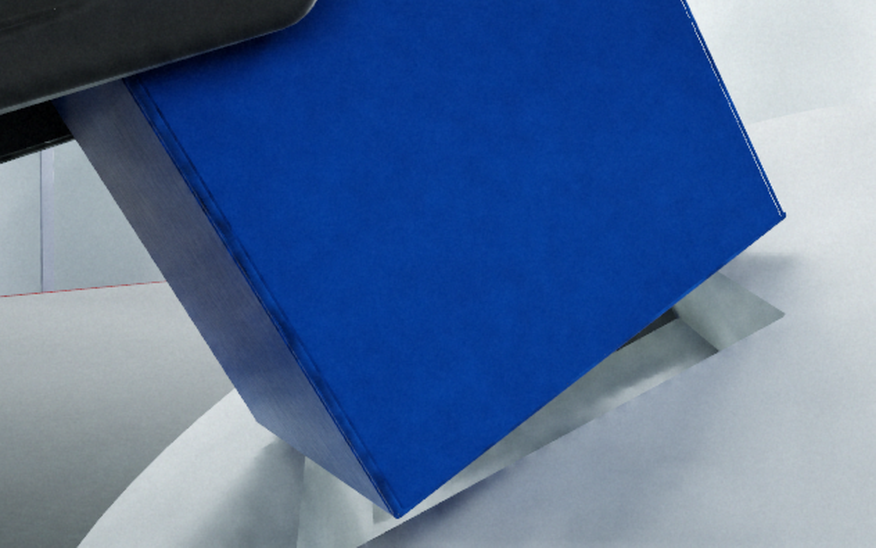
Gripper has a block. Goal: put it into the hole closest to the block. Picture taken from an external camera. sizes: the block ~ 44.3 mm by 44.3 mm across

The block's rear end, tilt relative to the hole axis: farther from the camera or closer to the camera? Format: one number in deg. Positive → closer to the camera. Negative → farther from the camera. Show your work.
If it were straight, the block would be seen about 71° from end-on
It's seen about 72° from end-on
Its rear end leans 72 - 71 = 1° farther from the camera, so its leading end points closer to the camera
So: -1

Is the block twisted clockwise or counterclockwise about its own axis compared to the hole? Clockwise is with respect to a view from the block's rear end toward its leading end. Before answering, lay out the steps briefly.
Across its leading end, its midline runs from [311, 462] to [642, 221]
Matched to the hole, that would run from [301, 436] to [679, 227]
So it's rolled about 22° counterclockwise
So: Counterclockwise

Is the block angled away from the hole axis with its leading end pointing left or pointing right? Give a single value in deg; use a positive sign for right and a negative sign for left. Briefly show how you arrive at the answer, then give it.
Leading end at [489, 333]
30 mm back along its center line: [342, 71]
If it were straight, that would be at [343, 70]
The difference has a component of 1.3 px left
At about 10.51 px/mm, that's 1.3 / 10.51 = 0.1 mm
Its rear end leans asin(0.1 / 30) = 0° that way
So: 0

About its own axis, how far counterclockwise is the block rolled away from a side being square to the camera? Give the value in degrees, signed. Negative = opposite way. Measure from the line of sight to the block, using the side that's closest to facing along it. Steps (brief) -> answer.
Across its leading end, its midline runs from [311, 462] to [642, 221]
Square to the camera, that would run from [301, 437] to [678, 227]
So it's rolled about 21° counterclockwise
So: 21

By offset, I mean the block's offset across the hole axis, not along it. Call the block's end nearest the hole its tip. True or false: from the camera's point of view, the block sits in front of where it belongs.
False

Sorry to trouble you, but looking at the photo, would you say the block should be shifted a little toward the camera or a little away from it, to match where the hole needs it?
toward
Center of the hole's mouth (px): [496, 360]
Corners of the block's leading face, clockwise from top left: [256, 423], [540, 225], [790, 216], [398, 522]
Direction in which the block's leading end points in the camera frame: [0.48, 0.85, 0.23]
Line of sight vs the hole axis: 70 degrees
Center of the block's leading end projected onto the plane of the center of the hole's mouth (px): [500, 354]
